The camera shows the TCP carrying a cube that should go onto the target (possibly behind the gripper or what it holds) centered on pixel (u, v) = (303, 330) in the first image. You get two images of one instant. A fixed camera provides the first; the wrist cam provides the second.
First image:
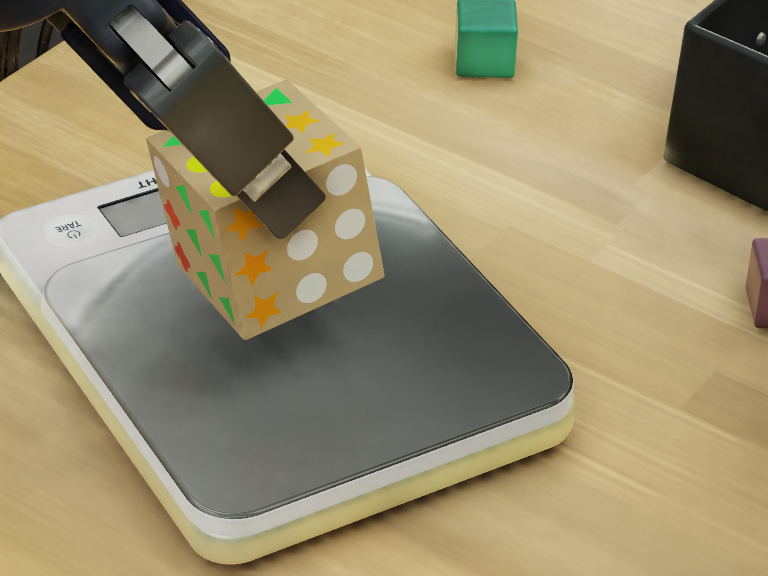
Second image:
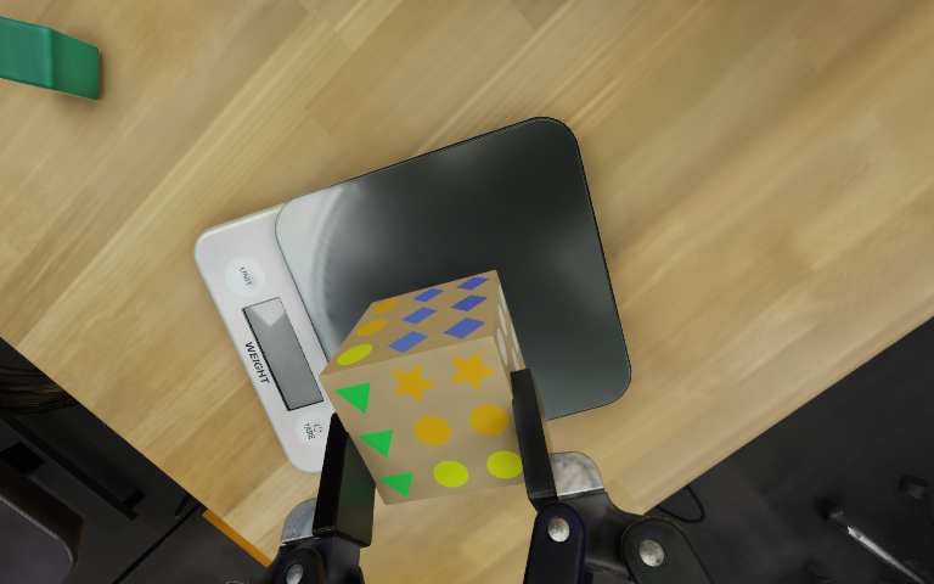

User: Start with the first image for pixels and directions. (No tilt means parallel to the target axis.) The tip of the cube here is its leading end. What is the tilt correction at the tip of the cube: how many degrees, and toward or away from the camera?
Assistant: 2° away from the camera
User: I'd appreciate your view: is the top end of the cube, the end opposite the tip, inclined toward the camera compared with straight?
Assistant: No
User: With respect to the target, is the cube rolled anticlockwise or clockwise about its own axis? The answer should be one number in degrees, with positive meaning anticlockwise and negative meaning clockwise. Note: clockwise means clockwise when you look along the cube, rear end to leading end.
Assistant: 0
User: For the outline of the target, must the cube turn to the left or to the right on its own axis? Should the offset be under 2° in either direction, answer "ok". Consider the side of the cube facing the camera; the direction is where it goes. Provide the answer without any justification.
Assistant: ok
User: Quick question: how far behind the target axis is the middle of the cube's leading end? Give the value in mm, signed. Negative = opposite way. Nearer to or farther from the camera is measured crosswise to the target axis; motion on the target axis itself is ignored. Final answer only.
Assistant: 0.3
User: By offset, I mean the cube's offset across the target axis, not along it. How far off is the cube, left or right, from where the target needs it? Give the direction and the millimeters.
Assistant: 8.7 mm left
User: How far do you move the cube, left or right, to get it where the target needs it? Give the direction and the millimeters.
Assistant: 8.7 mm right
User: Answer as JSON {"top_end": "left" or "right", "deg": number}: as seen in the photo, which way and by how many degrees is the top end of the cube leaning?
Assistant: {"top_end": "left", "deg": 10}
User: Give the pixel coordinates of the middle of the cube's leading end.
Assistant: [279, 271]
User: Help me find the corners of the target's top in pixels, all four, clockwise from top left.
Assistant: [26, 274], [381, 163], [594, 389], [210, 531]
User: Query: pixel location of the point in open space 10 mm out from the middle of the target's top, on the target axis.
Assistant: [304, 309]
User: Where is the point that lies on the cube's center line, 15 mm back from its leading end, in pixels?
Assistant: [272, 237]
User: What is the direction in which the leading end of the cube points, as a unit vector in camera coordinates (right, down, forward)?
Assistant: [0.14, 0.79, 0.60]
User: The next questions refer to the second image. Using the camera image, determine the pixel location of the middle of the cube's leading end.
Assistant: [452, 342]
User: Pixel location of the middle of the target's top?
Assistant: [459, 307]
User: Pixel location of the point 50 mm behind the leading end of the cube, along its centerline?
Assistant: [435, 419]
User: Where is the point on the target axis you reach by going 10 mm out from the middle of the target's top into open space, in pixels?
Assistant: [458, 313]
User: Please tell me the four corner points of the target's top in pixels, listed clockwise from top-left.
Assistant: [260, 207], [570, 103], [639, 398], [371, 469]
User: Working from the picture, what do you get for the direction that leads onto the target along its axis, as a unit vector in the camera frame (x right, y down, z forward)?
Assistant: [0.02, -0.23, 0.97]
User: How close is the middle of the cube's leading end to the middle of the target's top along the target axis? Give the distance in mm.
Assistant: 27.0 mm
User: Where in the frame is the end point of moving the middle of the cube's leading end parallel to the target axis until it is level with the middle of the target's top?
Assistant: [455, 323]
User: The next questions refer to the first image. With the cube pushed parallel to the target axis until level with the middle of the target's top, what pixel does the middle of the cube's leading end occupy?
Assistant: [279, 330]
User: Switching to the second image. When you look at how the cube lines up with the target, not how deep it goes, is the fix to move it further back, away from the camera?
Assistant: No
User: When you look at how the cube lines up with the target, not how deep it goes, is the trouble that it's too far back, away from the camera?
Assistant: Yes
